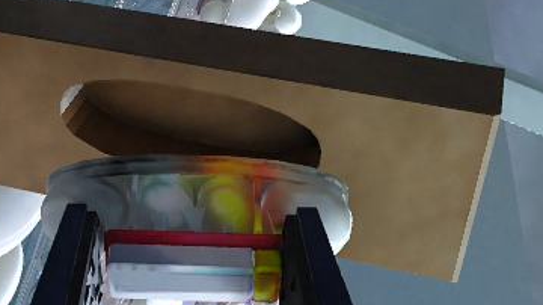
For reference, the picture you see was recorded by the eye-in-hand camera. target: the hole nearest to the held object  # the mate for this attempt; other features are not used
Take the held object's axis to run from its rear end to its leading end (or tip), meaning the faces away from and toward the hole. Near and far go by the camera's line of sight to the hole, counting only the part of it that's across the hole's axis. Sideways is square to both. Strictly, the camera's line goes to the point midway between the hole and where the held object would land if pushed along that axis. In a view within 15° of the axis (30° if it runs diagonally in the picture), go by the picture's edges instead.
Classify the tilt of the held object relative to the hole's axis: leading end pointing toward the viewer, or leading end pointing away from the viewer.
toward
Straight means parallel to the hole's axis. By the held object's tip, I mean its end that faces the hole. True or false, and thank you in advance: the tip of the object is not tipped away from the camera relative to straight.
True
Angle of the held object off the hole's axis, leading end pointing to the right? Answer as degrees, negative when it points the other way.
-17
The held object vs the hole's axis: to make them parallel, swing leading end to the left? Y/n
no
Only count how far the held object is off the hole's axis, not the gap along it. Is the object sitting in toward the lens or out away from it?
in
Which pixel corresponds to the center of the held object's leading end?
(195, 193)
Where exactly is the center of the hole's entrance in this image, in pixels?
(186, 132)
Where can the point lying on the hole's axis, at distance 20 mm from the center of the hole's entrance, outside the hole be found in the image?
(158, 182)
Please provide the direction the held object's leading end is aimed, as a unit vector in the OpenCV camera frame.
[0.06, -0.72, 0.69]
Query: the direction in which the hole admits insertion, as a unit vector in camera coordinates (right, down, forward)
[0.32, -0.57, 0.76]
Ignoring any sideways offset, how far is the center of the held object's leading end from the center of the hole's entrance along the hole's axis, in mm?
31.2 mm
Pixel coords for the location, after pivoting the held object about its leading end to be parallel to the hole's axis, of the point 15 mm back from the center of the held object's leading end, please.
(173, 239)
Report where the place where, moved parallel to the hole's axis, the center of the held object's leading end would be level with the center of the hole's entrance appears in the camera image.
(235, 112)
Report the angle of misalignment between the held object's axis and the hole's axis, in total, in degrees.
18
